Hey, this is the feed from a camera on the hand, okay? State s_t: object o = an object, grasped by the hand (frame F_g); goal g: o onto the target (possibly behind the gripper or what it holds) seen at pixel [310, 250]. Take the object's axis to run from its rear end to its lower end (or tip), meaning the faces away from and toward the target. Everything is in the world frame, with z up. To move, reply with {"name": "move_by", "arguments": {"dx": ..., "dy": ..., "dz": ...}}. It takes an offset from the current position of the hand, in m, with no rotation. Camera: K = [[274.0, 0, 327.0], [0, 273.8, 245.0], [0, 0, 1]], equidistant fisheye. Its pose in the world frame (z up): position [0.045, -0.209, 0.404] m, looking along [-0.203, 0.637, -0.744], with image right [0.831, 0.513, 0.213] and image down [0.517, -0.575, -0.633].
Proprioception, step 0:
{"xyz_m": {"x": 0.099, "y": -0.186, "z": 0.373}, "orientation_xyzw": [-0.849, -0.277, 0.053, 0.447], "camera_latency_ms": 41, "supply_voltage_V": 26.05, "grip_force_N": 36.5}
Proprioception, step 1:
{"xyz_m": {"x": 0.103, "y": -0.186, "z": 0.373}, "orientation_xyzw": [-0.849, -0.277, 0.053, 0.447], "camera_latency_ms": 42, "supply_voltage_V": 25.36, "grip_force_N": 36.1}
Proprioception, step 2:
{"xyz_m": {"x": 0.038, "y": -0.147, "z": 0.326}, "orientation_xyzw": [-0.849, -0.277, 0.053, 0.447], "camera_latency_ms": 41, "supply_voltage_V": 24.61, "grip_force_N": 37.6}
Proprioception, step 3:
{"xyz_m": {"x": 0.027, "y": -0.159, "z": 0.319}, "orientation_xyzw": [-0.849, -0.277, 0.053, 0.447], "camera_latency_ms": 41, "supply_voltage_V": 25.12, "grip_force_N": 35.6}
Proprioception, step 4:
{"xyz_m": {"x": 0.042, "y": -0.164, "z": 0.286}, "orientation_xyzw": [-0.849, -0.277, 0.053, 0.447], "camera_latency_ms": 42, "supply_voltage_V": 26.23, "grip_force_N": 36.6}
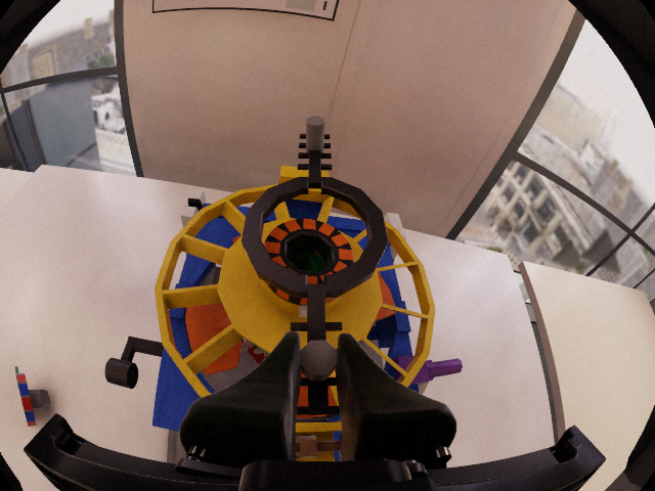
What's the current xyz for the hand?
{"x": 0.042, "y": -0.164, "z": 0.286}
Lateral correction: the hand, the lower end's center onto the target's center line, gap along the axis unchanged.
{"name": "move_by", "arguments": {"dx": 0.000, "dy": 0.000, "dz": 0.000}}
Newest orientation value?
[-0.849, -0.277, 0.053, 0.447]
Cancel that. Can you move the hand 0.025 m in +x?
{"name": "move_by", "arguments": {"dx": 0.025, "dy": 0.000, "dz": 0.000}}
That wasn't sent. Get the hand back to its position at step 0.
{"name": "move_by", "arguments": {"dx": 0.057, "dy": -0.022, "dz": 0.087}}
